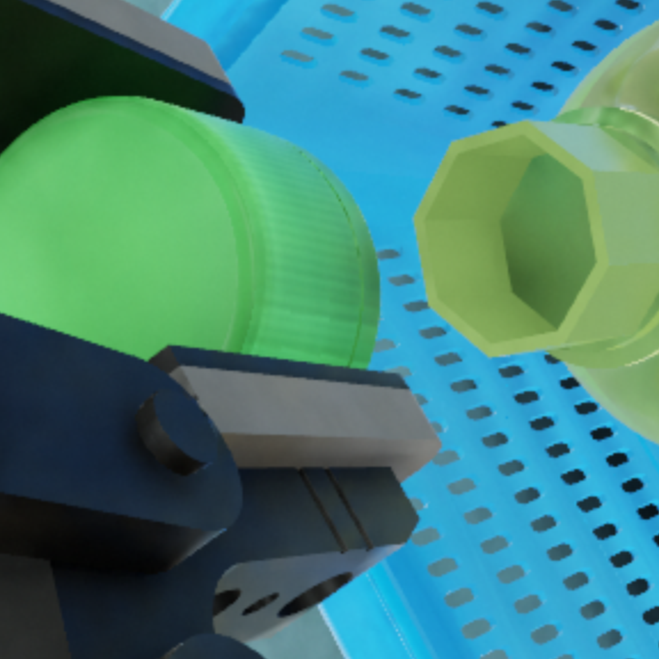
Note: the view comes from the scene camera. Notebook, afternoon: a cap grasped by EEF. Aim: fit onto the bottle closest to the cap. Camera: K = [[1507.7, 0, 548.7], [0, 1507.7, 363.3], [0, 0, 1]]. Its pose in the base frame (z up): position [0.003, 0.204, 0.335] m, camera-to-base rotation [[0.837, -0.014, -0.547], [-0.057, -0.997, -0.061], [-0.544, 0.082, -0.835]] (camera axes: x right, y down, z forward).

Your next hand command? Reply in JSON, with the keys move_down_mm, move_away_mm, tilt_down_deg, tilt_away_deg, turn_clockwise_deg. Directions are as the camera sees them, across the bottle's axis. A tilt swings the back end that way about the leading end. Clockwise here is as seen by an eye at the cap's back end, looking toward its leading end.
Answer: {"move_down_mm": -4.8, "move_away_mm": -5.5, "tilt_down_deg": 8, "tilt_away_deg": 13, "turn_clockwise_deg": 0}
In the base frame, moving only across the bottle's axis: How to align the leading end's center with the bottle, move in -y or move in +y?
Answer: +y
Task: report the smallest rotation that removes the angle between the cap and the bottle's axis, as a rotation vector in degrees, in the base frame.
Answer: [8, -13, 0]
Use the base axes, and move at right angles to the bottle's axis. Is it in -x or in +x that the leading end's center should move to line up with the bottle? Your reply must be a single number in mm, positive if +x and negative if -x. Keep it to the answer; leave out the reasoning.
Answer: +5.6
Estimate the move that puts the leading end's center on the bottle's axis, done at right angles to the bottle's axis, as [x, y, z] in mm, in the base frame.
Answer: [5.6, 4.7, 0.0]
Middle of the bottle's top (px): x=506, y=240
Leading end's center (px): x=225, y=304
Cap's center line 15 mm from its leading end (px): x=120, y=285
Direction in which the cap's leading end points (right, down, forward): [0.35, 0.06, 0.93]
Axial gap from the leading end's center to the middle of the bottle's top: 35.7 mm
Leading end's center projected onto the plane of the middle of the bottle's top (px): x=466, y=288
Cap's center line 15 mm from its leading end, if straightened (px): x=88, y=314
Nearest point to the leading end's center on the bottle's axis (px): x=269, y=246
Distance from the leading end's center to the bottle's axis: 7.3 mm
